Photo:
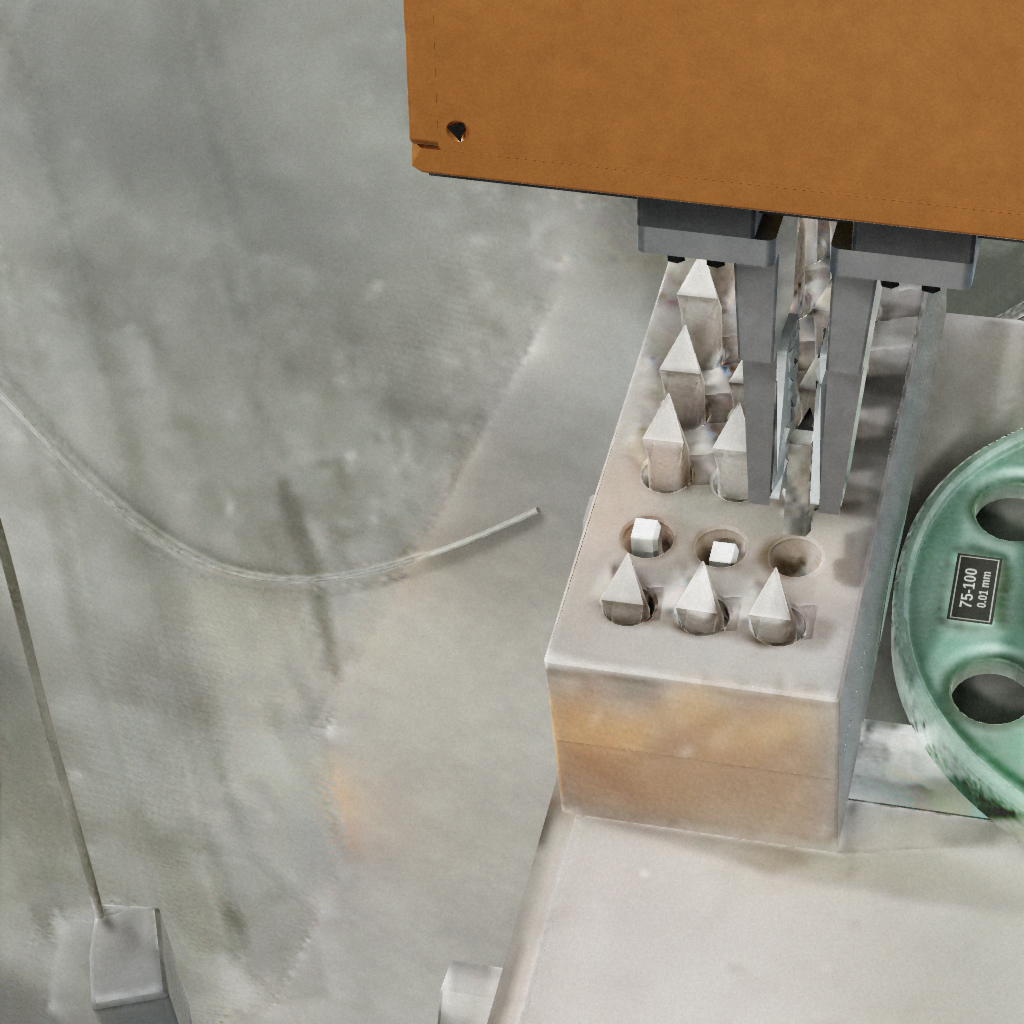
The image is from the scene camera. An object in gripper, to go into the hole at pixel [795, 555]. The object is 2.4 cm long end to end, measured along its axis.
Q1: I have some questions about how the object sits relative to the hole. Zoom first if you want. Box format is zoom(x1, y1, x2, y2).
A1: zoom(660, 440, 910, 690)
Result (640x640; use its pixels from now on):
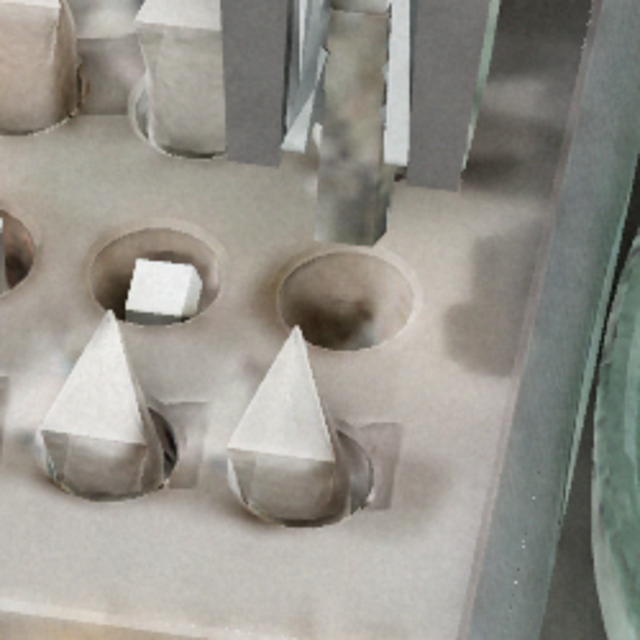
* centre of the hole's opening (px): [346, 296]
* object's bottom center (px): [353, 224]
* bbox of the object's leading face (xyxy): [313, 200, 392, 248]
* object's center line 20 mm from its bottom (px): [366, 29]
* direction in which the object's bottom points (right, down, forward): [0.01, 0.82, 0.57]
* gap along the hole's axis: 15.8 mm
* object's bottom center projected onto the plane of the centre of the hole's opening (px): [353, 347]
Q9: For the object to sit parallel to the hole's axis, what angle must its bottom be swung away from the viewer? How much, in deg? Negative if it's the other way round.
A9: 12
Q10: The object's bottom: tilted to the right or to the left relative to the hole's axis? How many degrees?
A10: left, 3 deg
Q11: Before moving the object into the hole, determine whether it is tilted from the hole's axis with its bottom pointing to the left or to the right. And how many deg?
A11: left, 3 deg
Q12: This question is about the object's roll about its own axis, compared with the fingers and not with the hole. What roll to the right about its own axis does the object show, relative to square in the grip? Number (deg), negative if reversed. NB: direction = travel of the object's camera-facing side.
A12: 2
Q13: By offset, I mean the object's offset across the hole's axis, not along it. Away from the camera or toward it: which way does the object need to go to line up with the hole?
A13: away
